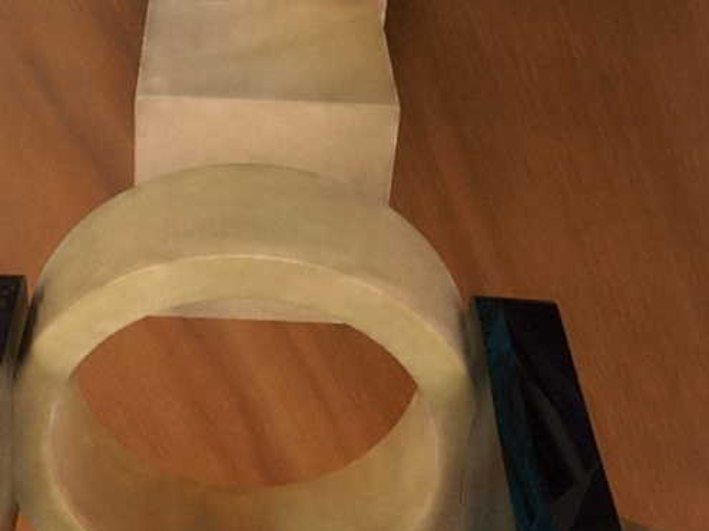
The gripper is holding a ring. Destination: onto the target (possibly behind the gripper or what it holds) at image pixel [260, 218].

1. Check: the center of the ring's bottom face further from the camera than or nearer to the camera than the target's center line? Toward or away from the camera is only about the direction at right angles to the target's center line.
Nearer
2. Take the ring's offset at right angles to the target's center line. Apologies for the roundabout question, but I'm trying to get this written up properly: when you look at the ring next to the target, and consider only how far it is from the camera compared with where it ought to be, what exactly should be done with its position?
Move it farther from the camera
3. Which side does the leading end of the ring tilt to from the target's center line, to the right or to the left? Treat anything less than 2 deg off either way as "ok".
ok
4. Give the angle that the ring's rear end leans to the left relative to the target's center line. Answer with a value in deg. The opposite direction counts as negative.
1
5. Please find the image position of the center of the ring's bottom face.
(245, 351)
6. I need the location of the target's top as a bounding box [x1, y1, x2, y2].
[132, 97, 403, 327]
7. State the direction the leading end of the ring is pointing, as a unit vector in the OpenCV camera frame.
[0.06, -0.56, 0.83]
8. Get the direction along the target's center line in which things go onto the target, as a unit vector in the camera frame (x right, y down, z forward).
[0.04, -0.56, 0.83]
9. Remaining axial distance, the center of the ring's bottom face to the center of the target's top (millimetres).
29 mm
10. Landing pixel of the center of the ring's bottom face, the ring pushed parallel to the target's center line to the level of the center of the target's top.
(245, 194)
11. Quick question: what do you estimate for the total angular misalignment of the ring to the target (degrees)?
1
